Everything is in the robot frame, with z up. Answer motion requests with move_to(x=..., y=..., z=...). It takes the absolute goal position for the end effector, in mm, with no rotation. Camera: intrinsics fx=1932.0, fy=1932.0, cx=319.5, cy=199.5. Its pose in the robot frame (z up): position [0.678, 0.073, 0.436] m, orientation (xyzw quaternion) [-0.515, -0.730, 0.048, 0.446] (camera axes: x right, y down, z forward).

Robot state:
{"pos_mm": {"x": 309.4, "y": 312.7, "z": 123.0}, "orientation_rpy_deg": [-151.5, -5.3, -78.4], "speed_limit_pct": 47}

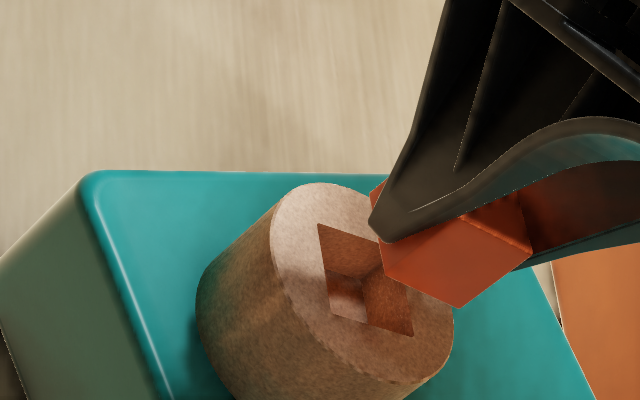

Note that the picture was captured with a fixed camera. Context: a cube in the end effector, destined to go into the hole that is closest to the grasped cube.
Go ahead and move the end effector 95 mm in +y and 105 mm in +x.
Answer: move_to(x=414.4, y=407.7, z=123.0)
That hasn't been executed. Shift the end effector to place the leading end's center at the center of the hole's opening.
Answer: move_to(x=312.2, y=308.2, z=107.5)
